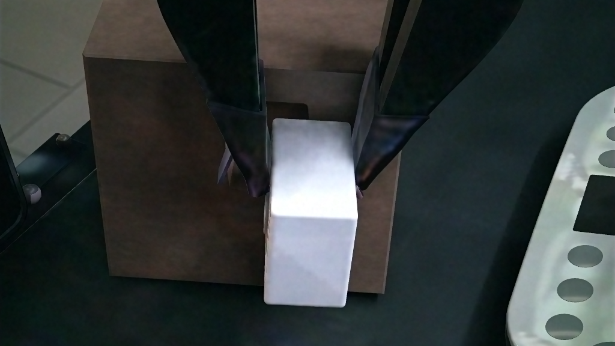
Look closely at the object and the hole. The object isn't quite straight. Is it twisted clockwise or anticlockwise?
clockwise
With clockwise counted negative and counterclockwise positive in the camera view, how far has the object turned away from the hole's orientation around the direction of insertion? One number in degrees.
-2°
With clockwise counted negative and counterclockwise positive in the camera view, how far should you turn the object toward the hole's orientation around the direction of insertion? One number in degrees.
+2°
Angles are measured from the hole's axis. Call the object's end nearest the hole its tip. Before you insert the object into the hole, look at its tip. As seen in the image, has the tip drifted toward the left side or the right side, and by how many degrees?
The left side, 4 degrees
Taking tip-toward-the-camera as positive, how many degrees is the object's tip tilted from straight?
-3 degrees
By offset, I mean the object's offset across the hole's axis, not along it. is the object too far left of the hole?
no
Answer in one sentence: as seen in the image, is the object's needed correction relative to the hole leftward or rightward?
Its needed correction is leftward.
